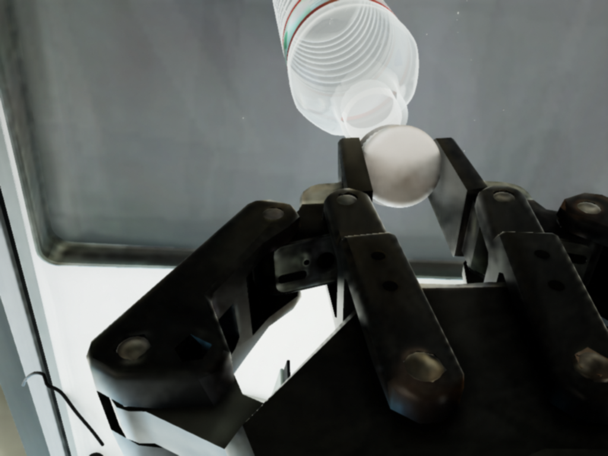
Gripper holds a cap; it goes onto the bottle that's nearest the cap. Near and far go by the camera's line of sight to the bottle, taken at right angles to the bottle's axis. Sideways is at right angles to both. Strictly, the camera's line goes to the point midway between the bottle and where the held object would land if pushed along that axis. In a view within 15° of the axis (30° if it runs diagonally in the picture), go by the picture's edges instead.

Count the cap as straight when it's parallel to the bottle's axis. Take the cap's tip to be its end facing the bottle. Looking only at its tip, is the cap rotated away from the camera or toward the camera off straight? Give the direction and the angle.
Away from the camera, 30°

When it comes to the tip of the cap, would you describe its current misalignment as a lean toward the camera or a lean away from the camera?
Away
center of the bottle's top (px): (373, 120)
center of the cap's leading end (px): (391, 165)
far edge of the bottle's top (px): (383, 142)
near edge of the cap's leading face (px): (372, 130)
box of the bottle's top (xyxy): [345, 93, 402, 145]
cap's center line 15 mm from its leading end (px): (400, 166)
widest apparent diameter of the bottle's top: 58 px
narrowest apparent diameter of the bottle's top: 49 px
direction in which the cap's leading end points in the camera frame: [-0.02, -0.14, 0.99]
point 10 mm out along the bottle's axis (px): (379, 133)

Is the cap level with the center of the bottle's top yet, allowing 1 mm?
no
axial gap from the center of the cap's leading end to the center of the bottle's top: 33 mm
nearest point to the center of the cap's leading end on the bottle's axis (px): (393, 166)
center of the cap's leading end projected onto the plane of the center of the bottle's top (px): (372, 120)
